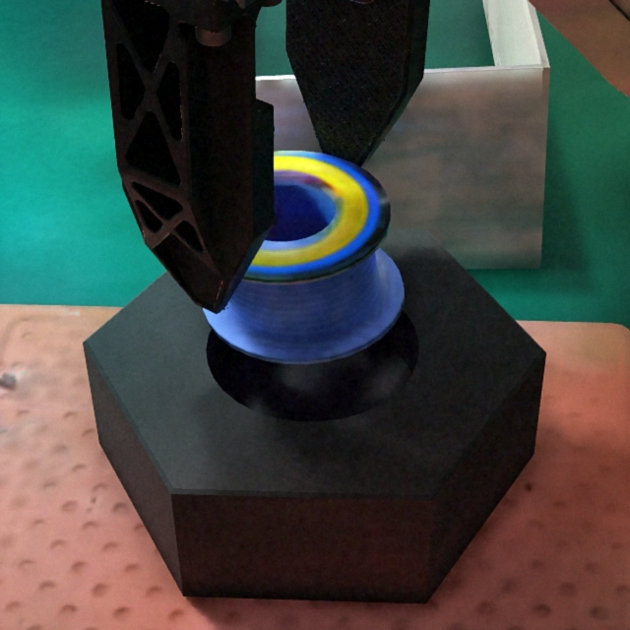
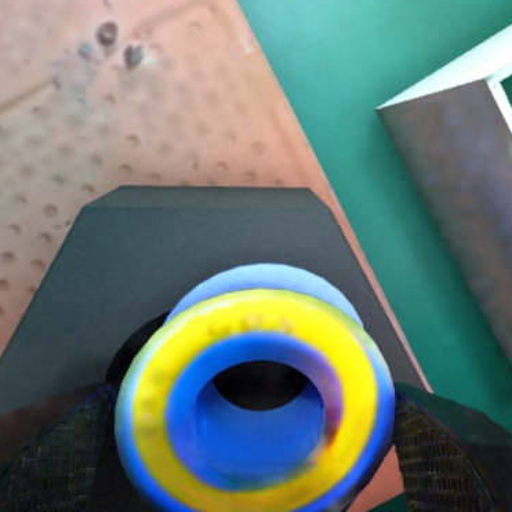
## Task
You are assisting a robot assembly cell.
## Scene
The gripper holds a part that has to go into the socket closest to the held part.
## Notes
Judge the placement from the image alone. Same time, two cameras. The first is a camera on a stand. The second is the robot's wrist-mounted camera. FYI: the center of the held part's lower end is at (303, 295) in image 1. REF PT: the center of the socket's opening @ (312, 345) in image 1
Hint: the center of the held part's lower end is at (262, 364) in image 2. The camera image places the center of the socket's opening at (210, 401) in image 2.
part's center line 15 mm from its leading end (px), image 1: (299, 238)
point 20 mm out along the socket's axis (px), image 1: (310, 268)
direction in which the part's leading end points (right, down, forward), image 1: [0.04, 0.77, 0.64]
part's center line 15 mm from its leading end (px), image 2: (266, 408)
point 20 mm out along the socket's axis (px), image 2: (202, 473)
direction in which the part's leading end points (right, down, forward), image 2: [-0.07, -0.18, 0.98]
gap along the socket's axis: 1.7 mm
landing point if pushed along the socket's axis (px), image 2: (261, 359)
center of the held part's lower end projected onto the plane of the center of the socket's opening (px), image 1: (303, 301)
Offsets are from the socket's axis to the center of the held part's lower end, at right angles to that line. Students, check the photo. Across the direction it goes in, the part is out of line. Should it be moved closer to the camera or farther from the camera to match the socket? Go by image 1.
Closer
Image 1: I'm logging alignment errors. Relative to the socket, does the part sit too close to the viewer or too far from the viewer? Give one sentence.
It sits too far from the viewer.
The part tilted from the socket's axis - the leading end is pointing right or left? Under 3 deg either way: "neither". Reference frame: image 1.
neither
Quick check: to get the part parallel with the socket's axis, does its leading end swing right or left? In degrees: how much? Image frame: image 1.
1 deg left
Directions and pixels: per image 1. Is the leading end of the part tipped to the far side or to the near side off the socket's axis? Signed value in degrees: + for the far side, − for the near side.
0
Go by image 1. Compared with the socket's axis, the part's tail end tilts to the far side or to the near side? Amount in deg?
0 deg
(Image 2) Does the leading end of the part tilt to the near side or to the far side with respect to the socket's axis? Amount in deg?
1 deg to the far side
